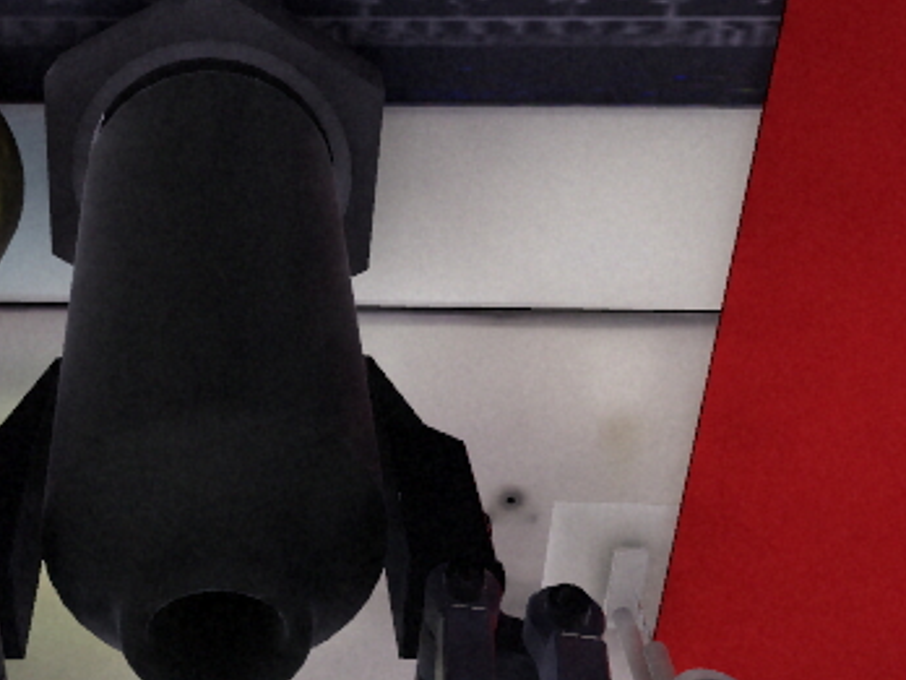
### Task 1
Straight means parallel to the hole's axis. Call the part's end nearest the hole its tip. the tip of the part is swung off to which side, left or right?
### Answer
left

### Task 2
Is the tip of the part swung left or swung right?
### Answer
It's swung left.

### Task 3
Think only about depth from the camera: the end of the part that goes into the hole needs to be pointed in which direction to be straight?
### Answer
Away from the camera

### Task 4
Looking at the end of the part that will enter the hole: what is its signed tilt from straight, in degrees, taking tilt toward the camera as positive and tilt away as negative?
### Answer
3°
